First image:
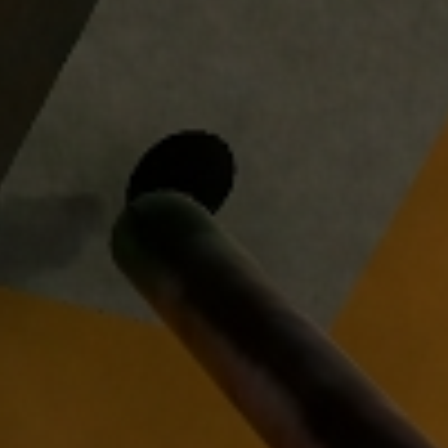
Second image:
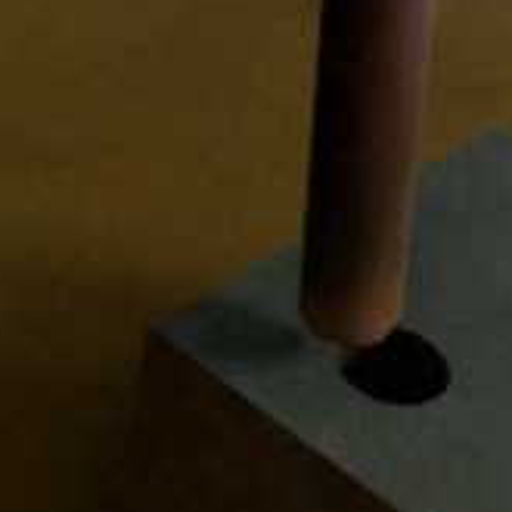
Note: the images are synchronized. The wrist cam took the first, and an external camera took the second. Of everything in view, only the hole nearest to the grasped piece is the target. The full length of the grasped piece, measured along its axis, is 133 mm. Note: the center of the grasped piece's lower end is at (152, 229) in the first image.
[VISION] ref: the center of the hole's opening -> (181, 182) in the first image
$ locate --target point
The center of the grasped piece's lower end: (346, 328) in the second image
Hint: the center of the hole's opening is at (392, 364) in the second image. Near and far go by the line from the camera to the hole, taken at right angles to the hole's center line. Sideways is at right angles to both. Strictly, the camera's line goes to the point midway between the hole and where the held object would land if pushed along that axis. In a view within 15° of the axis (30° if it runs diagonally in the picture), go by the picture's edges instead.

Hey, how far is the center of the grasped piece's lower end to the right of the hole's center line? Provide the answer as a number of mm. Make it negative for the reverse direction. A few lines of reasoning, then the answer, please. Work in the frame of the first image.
Leading end at (152, 229), hole at (181, 182)
Gap along the axis ≈ 3.8 mm
Pushed straight in, it lands at (133, 208)
Its miss has a component of 52.8 px to the left
Scale that way ≈ 11.41 px/mm
Offset = 52.8 / 11.41 = 4.6 mm
Answer: -4.6

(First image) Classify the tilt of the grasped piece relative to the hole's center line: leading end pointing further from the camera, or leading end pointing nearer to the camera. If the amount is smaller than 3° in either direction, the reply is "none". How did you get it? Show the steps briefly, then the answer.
Leading end at (152, 229)
30 mm back along its center line: (277, 369)
If it were straight, that would be at (326, 420)
The difference has a component of 62.4 px nearer to the camera
At about 8.9 px/mm, that's 62.4 / 8.9 = 7.0 mm
Its back end leans asin(7.0 / 30) = 13° that way, so its leading end points further from the camera
Answer: further

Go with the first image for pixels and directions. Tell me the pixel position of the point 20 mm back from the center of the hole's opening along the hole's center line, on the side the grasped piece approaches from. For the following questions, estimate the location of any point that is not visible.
(292, 299)

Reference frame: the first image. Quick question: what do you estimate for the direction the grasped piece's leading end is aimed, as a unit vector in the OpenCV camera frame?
[-0.39, -0.26, 0.88]

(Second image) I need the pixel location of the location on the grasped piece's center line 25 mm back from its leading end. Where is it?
(370, 62)

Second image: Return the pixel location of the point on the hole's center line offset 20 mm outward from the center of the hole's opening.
(440, 189)

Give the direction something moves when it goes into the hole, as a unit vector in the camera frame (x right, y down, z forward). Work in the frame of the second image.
[-0.20, 0.77, 0.61]

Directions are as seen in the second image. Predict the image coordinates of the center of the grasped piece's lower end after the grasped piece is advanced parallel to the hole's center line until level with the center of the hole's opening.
(338, 360)
